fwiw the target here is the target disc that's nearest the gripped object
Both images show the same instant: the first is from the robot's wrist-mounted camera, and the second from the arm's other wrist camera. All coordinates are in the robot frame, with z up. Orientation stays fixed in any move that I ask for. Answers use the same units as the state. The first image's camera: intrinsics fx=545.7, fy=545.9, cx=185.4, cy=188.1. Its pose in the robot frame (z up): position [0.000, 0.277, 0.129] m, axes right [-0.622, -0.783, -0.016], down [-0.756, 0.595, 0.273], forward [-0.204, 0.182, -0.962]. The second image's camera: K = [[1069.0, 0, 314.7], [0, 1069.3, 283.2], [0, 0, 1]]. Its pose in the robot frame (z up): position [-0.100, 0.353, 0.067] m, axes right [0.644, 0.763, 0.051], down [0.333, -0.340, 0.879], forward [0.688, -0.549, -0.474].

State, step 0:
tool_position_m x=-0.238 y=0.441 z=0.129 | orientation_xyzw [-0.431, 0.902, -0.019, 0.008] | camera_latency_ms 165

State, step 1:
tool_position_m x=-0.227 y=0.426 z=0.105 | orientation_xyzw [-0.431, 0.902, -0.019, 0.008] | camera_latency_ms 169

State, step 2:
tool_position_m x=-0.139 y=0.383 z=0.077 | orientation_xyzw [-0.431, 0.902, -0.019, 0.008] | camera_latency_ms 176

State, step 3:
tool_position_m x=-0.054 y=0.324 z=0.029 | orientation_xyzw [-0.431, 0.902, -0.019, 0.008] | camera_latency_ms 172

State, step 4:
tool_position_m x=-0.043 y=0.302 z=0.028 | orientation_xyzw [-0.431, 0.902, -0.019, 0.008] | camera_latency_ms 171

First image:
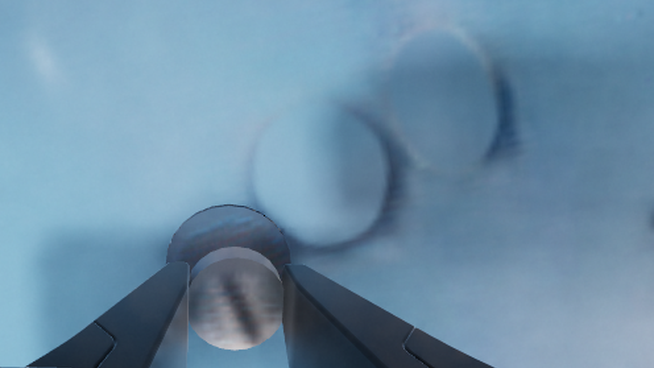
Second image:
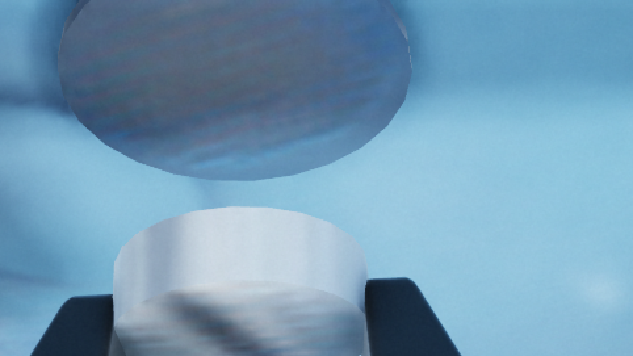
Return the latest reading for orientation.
[-0.431, 0.902, -0.019, 0.008]

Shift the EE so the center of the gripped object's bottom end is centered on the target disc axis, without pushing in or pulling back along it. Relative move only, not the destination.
x=-0.001 y=0.001 z=0.000

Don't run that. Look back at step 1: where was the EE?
x=-0.227 y=0.426 z=0.105
